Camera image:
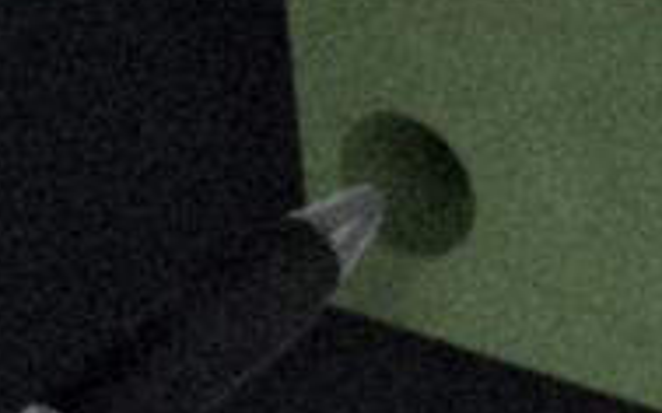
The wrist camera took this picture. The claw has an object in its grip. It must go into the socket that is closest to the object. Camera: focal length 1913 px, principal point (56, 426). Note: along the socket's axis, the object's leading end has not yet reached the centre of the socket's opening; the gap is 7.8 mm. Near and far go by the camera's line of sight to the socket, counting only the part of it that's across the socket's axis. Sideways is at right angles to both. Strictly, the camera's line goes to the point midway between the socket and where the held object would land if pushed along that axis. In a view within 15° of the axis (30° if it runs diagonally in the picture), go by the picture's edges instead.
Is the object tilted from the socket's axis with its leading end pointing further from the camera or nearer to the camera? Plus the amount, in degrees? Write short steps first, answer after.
If it were straight, the object would be seen about 47° from end-on
It's seen about 55° from end-on
Its rear end leans 55 - 47 = 8° further from the camera, so its leading end points nearer to the camera
So: 8° nearer
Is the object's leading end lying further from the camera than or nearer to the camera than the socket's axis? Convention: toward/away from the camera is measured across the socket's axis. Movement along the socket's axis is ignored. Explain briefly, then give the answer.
Leading end at (372, 200), socket at (405, 185)
Gap along the axis ≈ 7.8 mm
Pushed straight in, it lands at (419, 162)
Its miss has a component of 25.7 px nearer to the camera
Scale that way ≈ 7.47 px/mm
Offset = 25.7 / 7.47 = 3.4 mm
So: Nearer
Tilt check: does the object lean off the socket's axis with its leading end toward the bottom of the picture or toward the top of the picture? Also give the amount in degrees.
1° up
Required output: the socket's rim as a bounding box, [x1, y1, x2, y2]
[339, 112, 474, 256]
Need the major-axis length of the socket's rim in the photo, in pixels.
161
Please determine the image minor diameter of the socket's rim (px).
115
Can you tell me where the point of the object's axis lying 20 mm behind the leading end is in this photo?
(226, 319)
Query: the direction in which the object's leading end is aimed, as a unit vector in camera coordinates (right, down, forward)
[0.72, -0.58, 0.39]
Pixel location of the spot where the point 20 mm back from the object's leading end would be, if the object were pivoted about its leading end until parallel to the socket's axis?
(239, 304)
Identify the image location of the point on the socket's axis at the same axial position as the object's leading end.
(358, 223)
